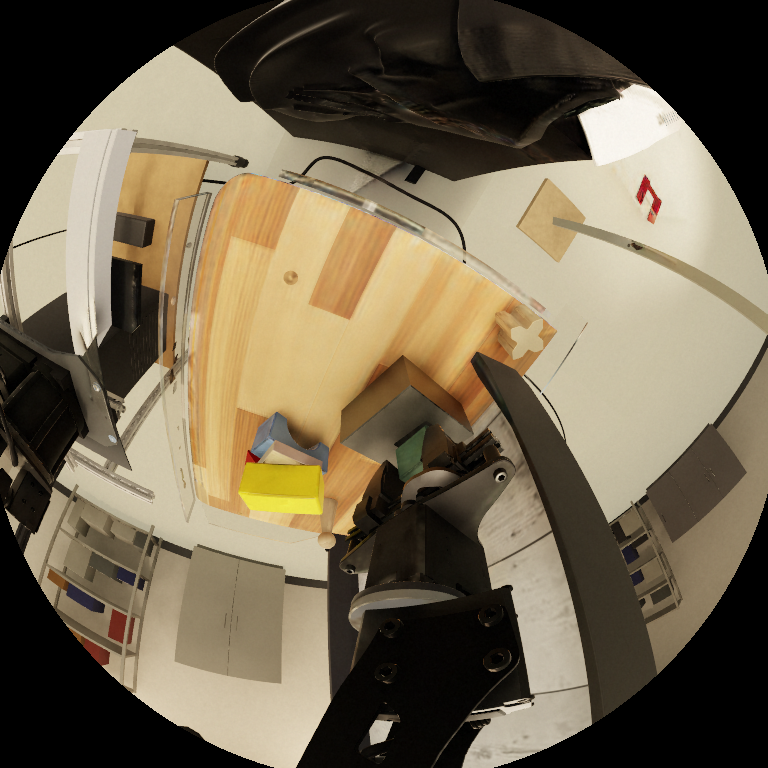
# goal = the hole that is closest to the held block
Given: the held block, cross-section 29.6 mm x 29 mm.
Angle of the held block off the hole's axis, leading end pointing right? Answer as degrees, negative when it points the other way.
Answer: -1.8
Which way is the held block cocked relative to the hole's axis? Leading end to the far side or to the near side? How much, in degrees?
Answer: 11.7° to the far side
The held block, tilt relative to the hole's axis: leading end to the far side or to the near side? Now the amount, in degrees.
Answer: 11.7° to the far side
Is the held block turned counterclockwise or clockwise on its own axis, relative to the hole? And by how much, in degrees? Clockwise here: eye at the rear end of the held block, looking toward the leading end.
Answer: 1.3° clockwise
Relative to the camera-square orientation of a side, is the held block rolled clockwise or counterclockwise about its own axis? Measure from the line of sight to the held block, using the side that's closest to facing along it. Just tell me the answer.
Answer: Counterclockwise
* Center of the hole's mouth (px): (423, 441)
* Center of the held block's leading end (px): (423, 447)
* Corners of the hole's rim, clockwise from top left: (393, 444), (425, 420), (452, 438), (420, 459)
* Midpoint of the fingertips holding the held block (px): (416, 455)
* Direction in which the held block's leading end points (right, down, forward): [-0.06, -0.43, 0.90]
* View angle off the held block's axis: 40.4°
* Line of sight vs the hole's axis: 50.8°
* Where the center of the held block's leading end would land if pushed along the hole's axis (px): (422, 441)
